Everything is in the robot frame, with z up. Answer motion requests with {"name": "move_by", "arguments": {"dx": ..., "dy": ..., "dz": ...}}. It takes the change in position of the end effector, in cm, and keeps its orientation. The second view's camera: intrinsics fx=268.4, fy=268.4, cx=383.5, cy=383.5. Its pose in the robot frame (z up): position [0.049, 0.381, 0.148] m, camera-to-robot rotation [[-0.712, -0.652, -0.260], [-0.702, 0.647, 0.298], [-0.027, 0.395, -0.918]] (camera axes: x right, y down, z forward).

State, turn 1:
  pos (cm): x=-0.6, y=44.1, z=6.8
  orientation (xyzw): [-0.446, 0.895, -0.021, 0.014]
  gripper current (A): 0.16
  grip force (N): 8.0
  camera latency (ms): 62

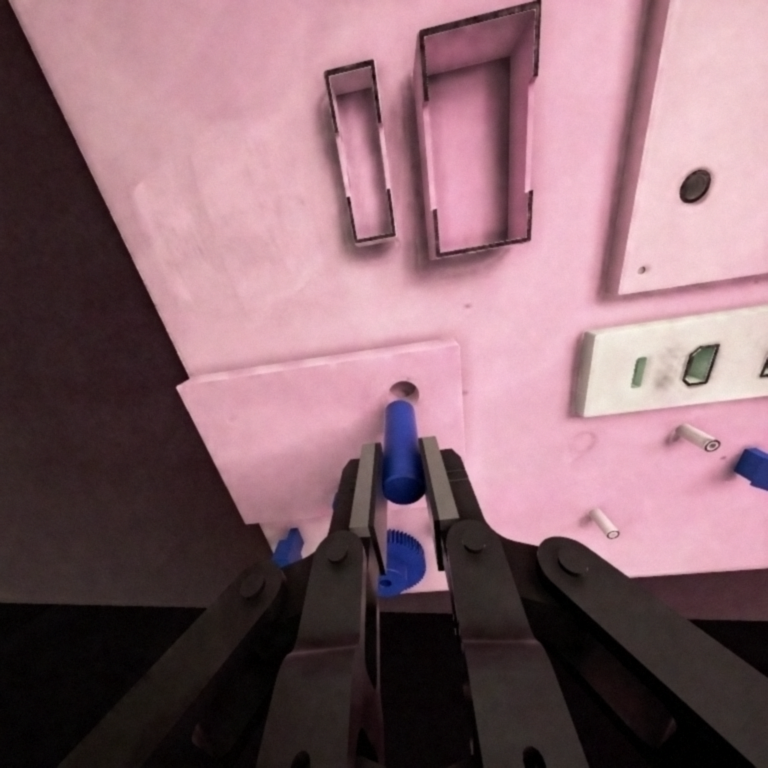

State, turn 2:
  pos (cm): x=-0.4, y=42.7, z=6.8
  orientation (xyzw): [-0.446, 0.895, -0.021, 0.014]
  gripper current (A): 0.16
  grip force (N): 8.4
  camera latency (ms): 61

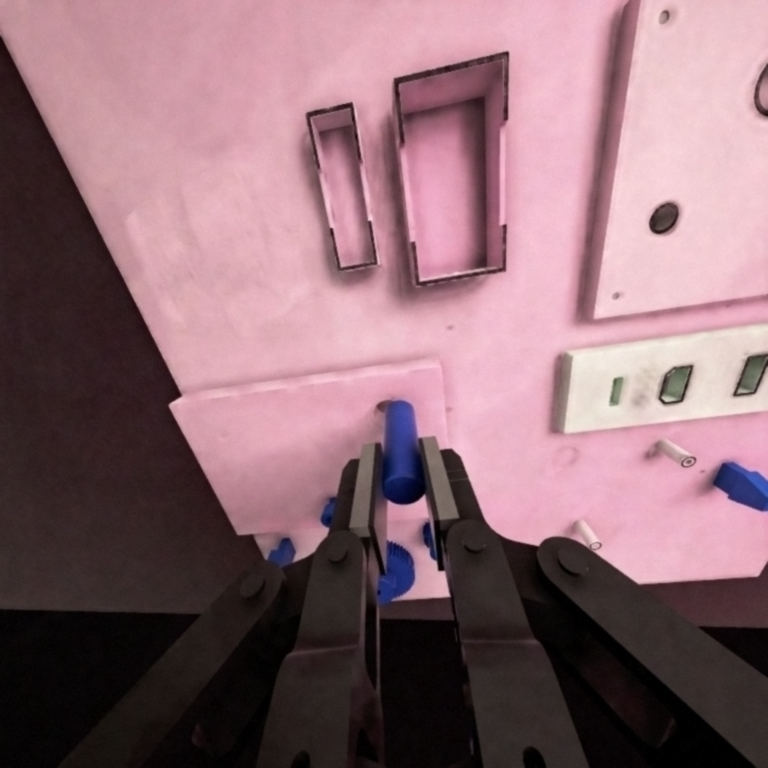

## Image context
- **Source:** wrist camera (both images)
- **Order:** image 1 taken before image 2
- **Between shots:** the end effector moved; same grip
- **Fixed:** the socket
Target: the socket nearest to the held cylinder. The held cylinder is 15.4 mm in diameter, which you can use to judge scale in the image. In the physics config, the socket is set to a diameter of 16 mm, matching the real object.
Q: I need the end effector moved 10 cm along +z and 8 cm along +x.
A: {"name": "move_by", "arguments": {"dx": 8.0, "dy": 0.0, "dz": 10.0}}

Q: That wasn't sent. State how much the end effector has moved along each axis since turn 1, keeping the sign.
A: x=0.2, y=-1.4, z=0.0

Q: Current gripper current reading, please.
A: 0.16 A
